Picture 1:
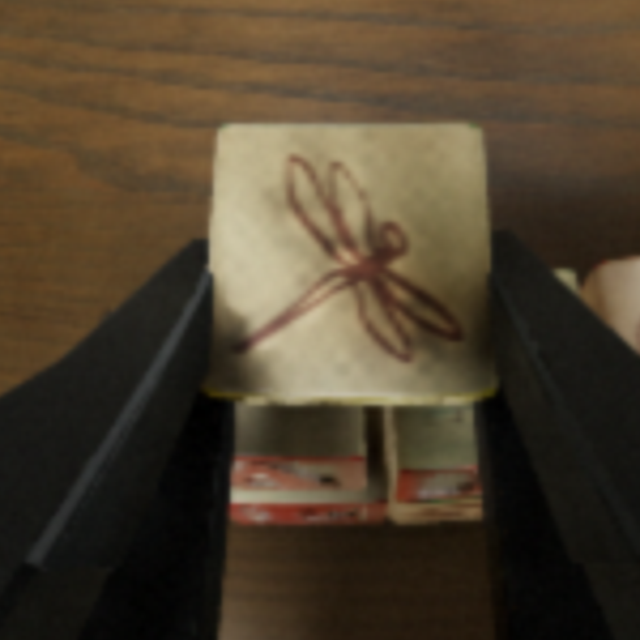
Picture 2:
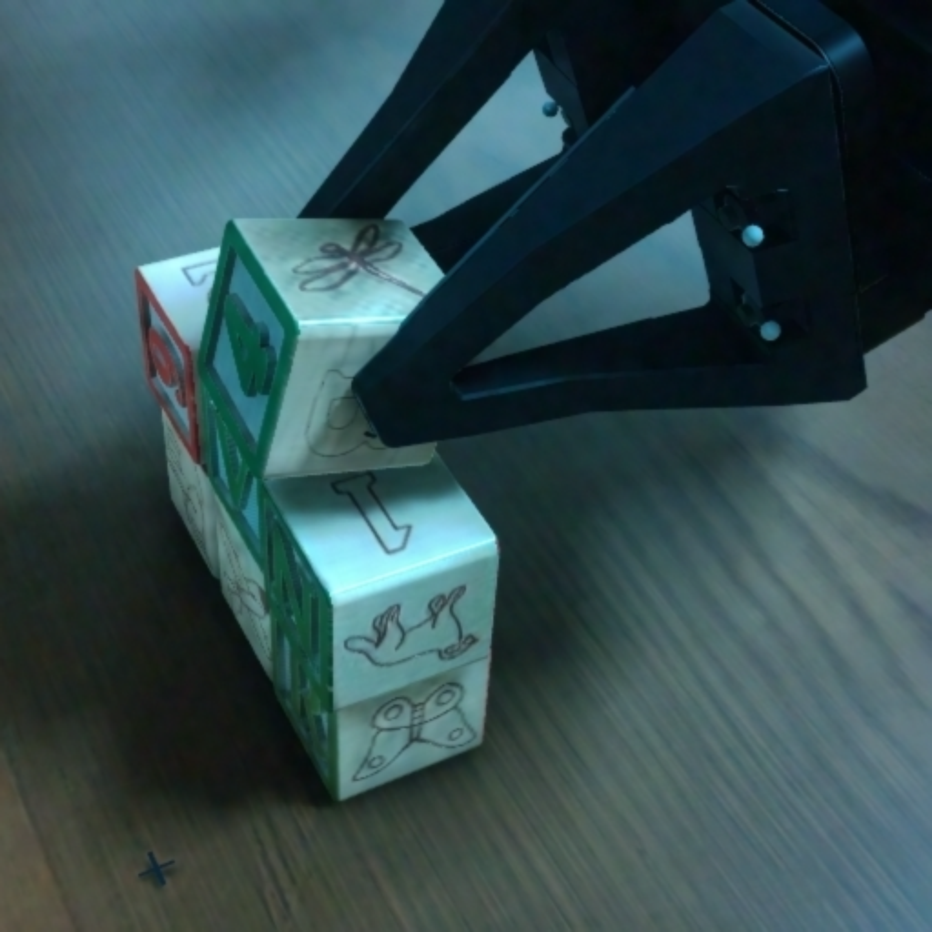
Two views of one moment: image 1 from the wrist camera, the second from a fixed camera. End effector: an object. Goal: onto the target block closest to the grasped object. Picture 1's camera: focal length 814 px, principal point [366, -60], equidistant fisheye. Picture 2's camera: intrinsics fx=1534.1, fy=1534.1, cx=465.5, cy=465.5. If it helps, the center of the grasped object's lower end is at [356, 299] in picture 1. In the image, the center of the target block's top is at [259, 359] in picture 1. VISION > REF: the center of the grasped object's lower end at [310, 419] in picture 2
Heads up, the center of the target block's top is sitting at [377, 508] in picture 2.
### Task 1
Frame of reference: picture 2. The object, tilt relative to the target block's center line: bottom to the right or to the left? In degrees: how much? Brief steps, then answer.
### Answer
Bottom at [310, 419]
20 mm back along its center line: [337, 318]
If it were straight, that would be at [308, 321]
The difference has a component of 29.1 px to the right
At about 6.48 px/mm, that's 29.1 / 6.48 = 4.5 mm
Its tail end leans asin(4.5 / 20) = 13° that way, so its bottom points to the left
Final answer: 13° left
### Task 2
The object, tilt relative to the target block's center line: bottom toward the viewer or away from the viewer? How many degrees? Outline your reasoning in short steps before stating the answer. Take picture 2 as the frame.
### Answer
If it were straight, the object would be seen about 49° from end-on
It's seen about 54° from end-on
Its tail end leans 54 - 49 = 5° away from the viewer, so its bottom points toward the viewer
Final answer: 5° toward
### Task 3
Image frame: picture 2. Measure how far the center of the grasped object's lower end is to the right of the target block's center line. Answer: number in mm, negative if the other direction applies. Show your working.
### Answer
Bottom at [310, 419], target block at [377, 508]
Gap along the axis ≈ 9.8 mm
Pushed straight on, it lands at [311, 464]
Its miss has a component of 66.5 px to the left
Scale that way ≈ 6.07 px/mm
Offset = 66.5 / 6.07 = 11.0 mm
Final answer: -11.0
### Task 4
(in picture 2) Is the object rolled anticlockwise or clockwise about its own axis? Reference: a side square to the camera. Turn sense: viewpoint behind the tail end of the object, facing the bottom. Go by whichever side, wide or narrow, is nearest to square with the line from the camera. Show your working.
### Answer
Across its bottom, its midline runs from [224, 426] to [391, 413]
Square to the camera, that would run from [220, 395] to [399, 443]
So it's rolled about 31° anticlockwise
Final answer: Anticlockwise
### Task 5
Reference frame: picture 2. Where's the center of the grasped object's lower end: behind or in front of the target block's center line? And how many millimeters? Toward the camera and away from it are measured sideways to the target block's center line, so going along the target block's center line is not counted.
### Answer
10.7 mm behind
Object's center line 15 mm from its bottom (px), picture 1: [352, 280]
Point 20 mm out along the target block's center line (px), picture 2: [379, 415]
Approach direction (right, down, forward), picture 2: [-0.05, 0.74, 0.68]
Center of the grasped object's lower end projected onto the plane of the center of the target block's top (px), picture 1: [356, 324]
